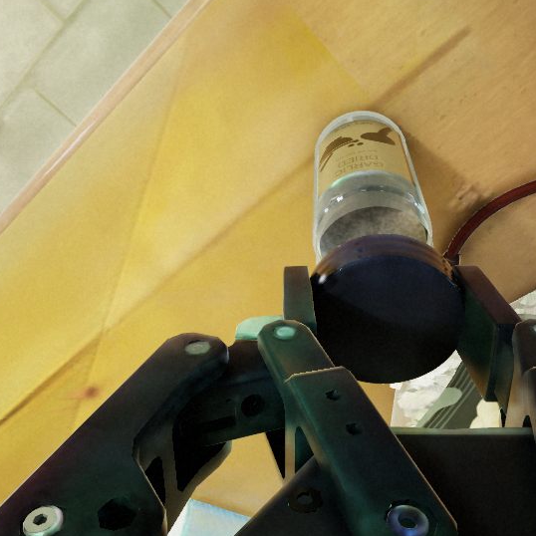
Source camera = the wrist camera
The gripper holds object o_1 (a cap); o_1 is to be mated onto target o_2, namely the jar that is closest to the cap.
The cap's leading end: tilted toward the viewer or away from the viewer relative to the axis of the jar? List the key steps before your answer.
Leading end at (380, 298)
10 mm back along its center line: (383, 319)
If it were straight, that would be at (383, 320)
The difference has a component of 1.1 px toward the viewer
At about 2.76 px/mm, that's 1.1 / 2.76 = 0.4 mm
Its rear end leans asin(0.4 / 10) = 2° that way, so its leading end points away from the viewer
=> away
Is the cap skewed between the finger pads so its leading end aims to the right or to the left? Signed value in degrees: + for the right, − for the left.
4
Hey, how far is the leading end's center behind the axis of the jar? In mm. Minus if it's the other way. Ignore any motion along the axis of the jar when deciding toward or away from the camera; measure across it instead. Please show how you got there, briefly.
Leading end at (380, 298), jar at (372, 245)
Gap along the axis ≈ 33.3 mm
Pushed straight on, it lands at (372, 240)
Its miss has a component of 4.6 px toward the viewer
Scale that way ≈ 2.45 px/mm
Offset = 4.6 / 2.45 = 1.9 mm
=> -1.9
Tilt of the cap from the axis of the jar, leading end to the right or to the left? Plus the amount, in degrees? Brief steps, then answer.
Leading end at (380, 298)
10 mm back along its center line: (383, 319)
If it were straight, that would be at (383, 320)
The difference has a component of 0.2 px to the left
At about 3.6 px/mm, that's 0.2 / 3.6 = 0.1 mm
Its rear end leans asin(0.1 / 10) = 1° that way, so its leading end points to the right
=> 1 degree right
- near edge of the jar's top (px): (365, 198)
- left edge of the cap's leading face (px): (306, 307)
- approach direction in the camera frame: [0.07, -0.55, 0.83]
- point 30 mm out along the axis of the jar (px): (379, 297)
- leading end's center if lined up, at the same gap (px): (380, 304)
